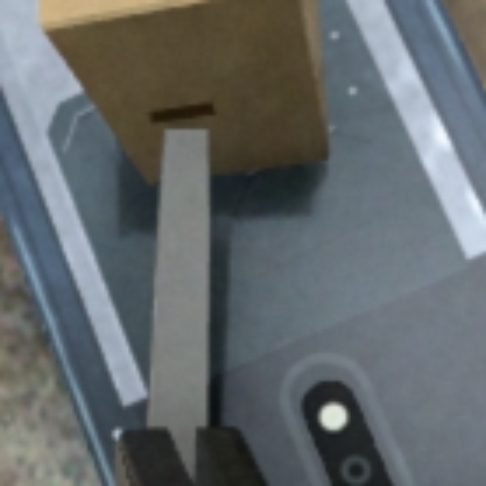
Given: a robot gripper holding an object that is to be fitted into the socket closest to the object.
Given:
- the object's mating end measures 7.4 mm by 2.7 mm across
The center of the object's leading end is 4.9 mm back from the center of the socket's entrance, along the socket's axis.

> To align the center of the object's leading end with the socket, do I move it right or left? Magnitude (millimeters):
Left, 0.6 mm

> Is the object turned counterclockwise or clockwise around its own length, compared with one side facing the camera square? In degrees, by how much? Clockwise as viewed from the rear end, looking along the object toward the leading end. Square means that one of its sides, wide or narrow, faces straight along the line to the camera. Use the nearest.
Unclear from this view: somewhere between 29 degrees clockwise and 1 degree counterclockwise. A closer look or another angle would help.

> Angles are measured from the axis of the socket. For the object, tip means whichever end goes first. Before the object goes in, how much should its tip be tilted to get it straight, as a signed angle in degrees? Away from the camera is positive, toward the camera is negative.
+20°

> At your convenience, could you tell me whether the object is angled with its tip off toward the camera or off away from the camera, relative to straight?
Toward

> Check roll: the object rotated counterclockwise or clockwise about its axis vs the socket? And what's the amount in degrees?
Hard to tell from this view: probably between 31 degrees clockwise and 1 degree clockwise. I'd look again from closer, or from another side.

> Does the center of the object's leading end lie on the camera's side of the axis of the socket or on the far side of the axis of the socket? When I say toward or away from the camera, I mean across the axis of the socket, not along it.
Camera's side

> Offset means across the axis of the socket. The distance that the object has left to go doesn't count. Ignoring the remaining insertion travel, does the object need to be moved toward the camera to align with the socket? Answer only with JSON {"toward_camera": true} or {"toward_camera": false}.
{"toward_camera": false}

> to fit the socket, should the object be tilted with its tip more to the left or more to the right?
left

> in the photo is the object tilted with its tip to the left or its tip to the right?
right
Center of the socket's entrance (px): (180, 113)
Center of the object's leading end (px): (185, 129)
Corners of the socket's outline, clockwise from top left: (144, 112), (211, 102), (216, 114), (151, 124)
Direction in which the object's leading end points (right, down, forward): [0.00, -0.97, -0.23]
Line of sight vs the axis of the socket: 68 degrees
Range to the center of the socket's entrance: 17.2 cm
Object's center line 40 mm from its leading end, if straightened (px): (203, 420)
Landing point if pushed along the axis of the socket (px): (183, 95)
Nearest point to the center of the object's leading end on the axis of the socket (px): (182, 146)
